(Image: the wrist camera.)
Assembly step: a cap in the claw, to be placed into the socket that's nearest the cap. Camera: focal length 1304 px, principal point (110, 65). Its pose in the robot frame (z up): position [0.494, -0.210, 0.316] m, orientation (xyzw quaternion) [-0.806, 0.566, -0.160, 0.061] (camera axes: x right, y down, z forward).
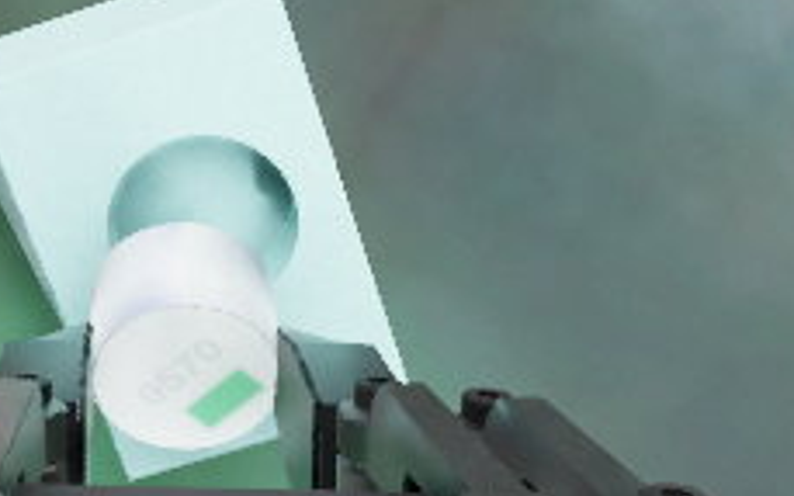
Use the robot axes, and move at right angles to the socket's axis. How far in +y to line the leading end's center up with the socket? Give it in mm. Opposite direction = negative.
0

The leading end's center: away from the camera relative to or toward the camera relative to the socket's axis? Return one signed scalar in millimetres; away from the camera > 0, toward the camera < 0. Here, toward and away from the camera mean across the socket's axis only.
10

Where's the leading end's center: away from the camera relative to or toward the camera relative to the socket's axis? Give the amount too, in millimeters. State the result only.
10 mm away

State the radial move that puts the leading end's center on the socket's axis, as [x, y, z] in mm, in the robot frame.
[9.1, 0.2, 6.5]

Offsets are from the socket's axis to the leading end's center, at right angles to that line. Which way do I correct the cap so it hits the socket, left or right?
right

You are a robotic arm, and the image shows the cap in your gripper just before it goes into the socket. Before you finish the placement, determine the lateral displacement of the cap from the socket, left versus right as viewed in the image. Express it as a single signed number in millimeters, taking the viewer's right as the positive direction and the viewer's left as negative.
-5 mm

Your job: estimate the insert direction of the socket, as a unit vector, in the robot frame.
[0.58, 0.00, -0.81]

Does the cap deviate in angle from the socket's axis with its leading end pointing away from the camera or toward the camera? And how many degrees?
12° toward

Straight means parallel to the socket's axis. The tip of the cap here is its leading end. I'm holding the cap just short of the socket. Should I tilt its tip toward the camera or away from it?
Away from the camera.

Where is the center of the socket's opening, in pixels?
(202, 225)

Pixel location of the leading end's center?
(181, 295)

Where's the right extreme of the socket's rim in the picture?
(299, 218)

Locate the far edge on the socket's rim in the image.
(208, 312)

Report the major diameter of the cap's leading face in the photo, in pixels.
182

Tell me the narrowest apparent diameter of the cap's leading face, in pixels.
144

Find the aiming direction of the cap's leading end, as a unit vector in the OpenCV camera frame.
[0.02, -0.48, 0.88]

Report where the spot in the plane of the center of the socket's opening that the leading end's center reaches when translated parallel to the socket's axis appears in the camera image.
(180, 278)
